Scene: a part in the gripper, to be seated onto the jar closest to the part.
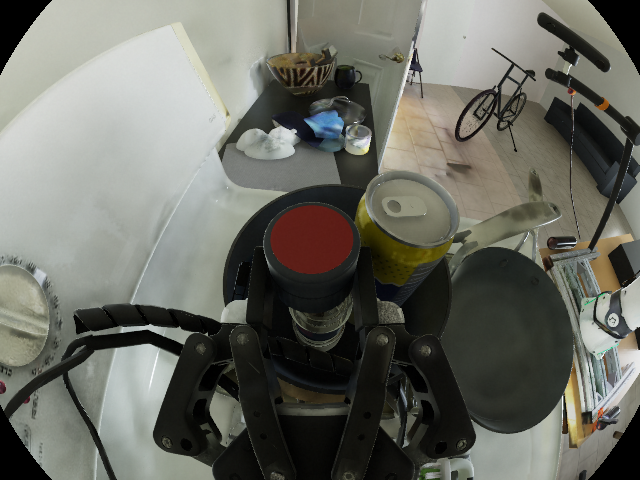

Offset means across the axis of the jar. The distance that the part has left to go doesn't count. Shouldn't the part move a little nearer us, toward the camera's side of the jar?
Yes
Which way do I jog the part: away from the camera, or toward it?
toward
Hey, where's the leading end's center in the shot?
[312, 273]
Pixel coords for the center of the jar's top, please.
[321, 294]
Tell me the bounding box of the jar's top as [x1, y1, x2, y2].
[292, 268, 349, 321]
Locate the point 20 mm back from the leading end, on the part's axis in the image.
[312, 253]
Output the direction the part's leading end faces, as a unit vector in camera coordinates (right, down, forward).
[-0.01, 0.56, 0.83]
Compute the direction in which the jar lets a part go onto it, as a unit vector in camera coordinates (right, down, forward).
[-0.02, 0.55, 0.83]
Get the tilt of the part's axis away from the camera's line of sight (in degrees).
26°
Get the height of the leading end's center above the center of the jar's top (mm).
18.3 mm
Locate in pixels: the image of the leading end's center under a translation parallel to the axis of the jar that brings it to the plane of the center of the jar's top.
[312, 287]
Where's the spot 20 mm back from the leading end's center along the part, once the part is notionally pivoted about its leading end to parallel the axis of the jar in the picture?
[312, 254]
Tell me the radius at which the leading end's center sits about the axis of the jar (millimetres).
6.5 mm
